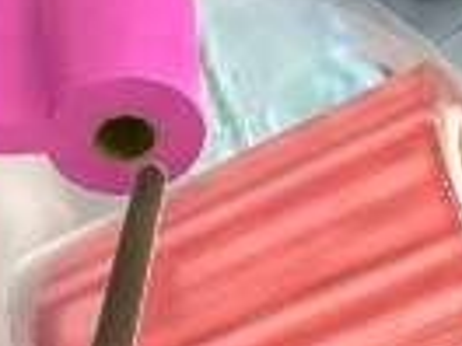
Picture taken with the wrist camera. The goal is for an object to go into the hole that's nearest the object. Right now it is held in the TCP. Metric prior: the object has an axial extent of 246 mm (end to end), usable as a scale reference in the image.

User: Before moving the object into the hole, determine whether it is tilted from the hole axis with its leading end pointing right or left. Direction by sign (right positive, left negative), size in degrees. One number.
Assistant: +11
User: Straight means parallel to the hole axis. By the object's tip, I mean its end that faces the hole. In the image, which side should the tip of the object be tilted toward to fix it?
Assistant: Left
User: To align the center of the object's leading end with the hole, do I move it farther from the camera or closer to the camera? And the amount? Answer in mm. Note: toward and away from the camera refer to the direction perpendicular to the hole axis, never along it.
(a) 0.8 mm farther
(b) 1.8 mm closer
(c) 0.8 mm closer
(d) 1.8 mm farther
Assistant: d
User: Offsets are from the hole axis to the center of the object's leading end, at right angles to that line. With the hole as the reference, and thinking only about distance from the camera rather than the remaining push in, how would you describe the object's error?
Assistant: Closer to the camera than the target
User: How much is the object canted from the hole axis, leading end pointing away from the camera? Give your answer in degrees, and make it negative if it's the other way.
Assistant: +8
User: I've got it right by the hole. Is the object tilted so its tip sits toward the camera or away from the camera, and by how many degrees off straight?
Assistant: Tip away from the camera, 8°
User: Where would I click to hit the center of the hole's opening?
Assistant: (124, 138)
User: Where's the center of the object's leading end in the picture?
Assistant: (153, 171)
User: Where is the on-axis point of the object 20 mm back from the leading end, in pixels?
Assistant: (129, 273)
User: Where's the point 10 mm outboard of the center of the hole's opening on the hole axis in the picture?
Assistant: (128, 194)
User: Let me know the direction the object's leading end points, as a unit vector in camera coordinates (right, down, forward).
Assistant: [0.17, -0.75, 0.64]
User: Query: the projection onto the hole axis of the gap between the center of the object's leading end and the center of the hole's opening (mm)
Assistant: 8.2
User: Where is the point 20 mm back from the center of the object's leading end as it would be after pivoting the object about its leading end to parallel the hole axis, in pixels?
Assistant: (161, 290)
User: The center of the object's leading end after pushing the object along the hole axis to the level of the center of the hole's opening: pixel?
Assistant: (150, 126)
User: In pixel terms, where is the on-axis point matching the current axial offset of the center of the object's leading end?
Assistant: (127, 183)
